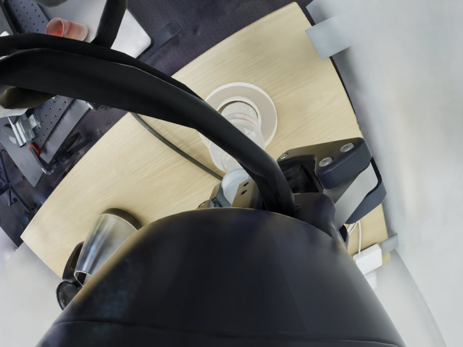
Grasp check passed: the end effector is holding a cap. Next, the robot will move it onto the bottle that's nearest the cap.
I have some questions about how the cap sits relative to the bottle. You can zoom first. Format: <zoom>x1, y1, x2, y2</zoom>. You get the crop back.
<zoom>190, 130, 290, 230</zoom>
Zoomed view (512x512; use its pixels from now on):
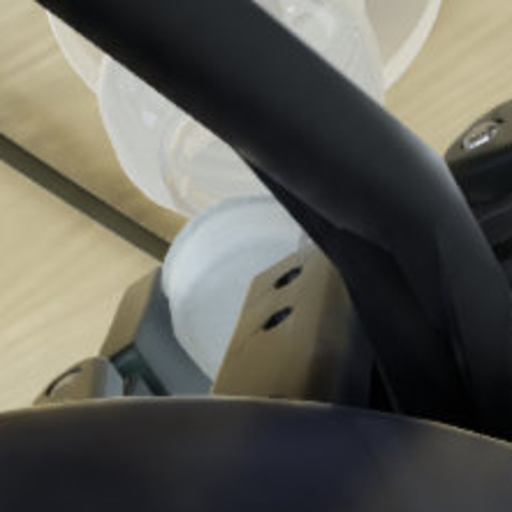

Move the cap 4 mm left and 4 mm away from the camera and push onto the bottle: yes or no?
No. Swing the cap's back end 6.9° left, pivoting on its leading end. Then make that move, and push it straight on.
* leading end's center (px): (257, 279)
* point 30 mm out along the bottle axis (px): (230, 259)
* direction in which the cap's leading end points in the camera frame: [-0.08, -0.43, 0.90]
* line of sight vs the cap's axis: 29.3°
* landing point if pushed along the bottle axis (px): (260, 162)
